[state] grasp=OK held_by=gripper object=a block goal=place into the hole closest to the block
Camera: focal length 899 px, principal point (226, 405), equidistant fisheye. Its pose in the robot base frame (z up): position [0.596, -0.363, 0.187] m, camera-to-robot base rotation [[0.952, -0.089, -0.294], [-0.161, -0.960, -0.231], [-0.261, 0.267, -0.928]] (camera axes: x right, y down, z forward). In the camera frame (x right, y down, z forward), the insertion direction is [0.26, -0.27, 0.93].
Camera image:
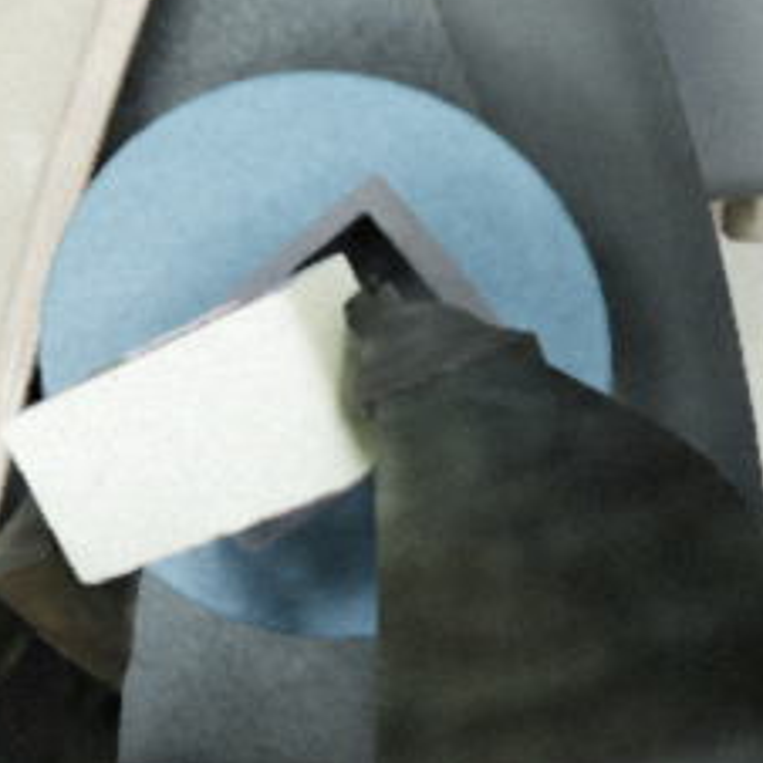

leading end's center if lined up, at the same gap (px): (301, 387)
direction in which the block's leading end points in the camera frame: [0.30, -0.27, 0.91]

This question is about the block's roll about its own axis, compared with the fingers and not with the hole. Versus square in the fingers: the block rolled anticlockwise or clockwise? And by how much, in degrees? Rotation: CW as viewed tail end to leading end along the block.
clockwise, 0.9°

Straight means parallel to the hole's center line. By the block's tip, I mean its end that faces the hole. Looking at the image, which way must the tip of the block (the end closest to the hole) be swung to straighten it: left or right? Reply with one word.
left

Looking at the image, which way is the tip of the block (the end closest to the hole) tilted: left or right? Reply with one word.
right
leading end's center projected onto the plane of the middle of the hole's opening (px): (269, 364)

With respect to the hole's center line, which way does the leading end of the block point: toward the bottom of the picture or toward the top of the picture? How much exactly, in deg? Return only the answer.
up, 0.3°

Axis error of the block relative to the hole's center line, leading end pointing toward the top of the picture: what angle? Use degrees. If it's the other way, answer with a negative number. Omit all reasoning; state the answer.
0.3

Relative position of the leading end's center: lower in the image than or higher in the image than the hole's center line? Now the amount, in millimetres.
higher, 1.4 mm

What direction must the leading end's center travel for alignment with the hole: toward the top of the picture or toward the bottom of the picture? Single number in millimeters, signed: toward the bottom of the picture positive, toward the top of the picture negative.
1.4
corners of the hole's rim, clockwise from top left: (144, 393), (361, 205), (487, 358), (261, 529)

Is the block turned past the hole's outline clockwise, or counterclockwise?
clockwise

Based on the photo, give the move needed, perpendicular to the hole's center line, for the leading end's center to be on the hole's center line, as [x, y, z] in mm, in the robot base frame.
[5.6, -2.4, 0.0]

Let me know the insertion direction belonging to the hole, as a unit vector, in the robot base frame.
[0.00, 0.00, -1.00]
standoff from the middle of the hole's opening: 6.4 mm

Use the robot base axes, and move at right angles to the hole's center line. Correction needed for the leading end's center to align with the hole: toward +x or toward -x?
+x
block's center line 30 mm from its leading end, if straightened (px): (194, 440)
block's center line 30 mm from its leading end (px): (183, 441)
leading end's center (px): (259, 374)

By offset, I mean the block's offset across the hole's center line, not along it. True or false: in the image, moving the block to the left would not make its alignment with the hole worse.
False

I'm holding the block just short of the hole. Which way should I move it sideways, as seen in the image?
Right.
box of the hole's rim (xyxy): [144, 205, 487, 529]
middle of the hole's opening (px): (309, 376)
